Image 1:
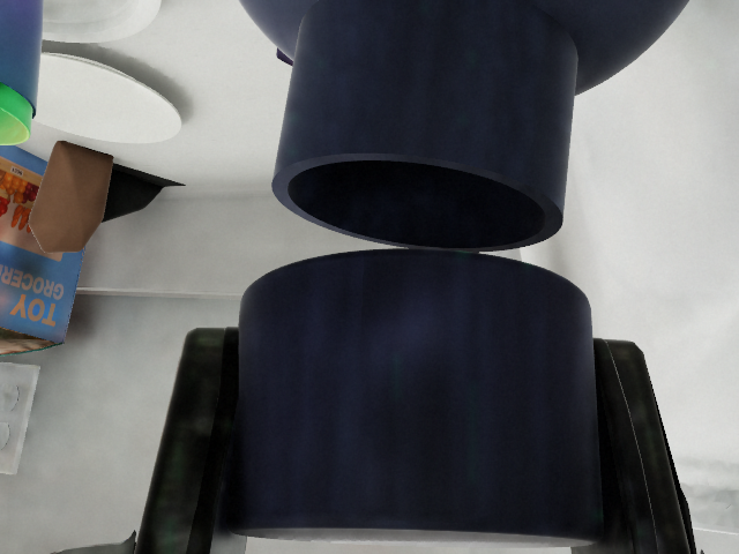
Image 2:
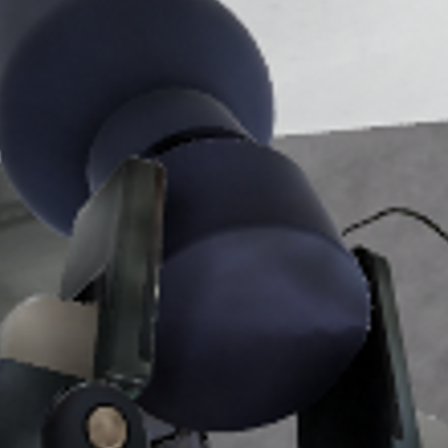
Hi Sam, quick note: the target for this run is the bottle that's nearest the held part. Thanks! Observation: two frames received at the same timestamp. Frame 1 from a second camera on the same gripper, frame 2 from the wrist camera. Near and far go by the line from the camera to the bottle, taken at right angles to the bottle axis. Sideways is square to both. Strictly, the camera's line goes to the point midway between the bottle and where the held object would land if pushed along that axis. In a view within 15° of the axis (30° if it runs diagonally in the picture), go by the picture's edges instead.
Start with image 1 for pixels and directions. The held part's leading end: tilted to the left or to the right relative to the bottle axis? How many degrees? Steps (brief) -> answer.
Leading end at (413, 308)
20 mm back along its center line: (411, 472)
If it were straight, that would be at (392, 472)
The difference has a component of 18.9 px to the right
At about 8.55 px/mm, that's 18.9 / 8.55 = 2.2 mm
Its back end leans asin(2.2 / 20) = 6° that way, so its leading end points to the left
Final answer: 6° left
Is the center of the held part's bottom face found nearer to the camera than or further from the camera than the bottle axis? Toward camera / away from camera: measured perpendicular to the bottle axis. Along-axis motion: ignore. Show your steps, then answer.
Image 1: leading end at (413, 308), bottle at (415, 210)
Image 2: leading end at (212, 234), bottle at (195, 208)
Let g be the gap along the axis, d the offset away from image 1's camera, and s the offset to the right in image 1
s ≈ 1.4 mm
In image 1 it looks 12.0 mm out along the axis: 0.95 g + 0.31 d = 12.0
In image 2 it looks 0.0 mm across the axis (right is positive): 0.82 d - 0.57 s = 0.0
Solving: g = 12.3 mm, d = 1.0 mm
Final answer: further
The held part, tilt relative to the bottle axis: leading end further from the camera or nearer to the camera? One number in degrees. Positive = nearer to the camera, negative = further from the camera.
-6
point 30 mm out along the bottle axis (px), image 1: (382, 450)
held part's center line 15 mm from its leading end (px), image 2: (228, 286)
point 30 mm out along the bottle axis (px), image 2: (250, 297)
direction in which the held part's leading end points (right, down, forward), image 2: [-0.18, -0.41, 0.90]
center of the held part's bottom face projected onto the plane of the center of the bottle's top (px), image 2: (192, 202)
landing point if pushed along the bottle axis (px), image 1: (426, 214)
